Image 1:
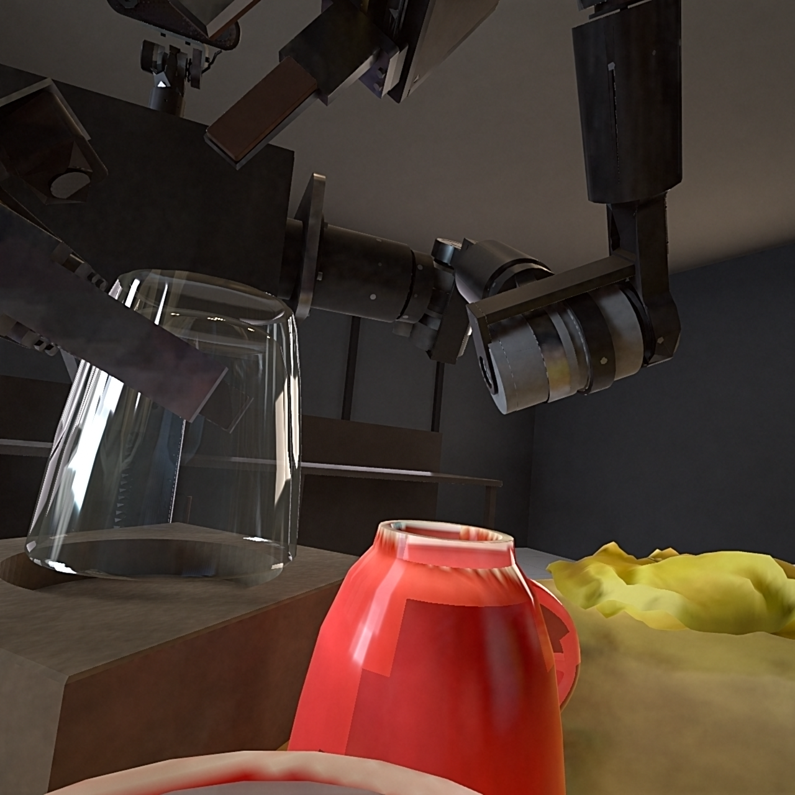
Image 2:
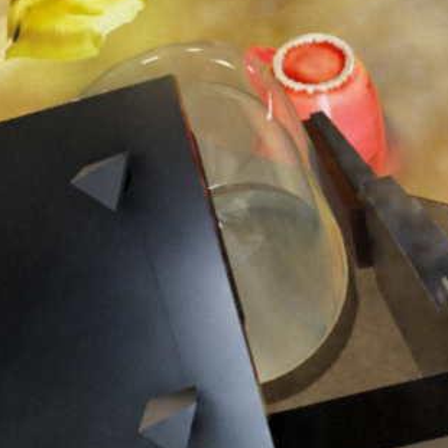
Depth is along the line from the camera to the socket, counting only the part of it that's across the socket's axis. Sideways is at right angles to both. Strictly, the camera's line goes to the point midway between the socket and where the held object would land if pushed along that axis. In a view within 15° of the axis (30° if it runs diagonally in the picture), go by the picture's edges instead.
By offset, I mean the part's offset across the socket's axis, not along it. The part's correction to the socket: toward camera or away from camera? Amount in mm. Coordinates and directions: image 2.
Toward camera, 4.6 mm.

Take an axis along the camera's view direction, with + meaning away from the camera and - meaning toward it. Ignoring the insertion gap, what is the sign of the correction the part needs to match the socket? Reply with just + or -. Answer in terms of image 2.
-
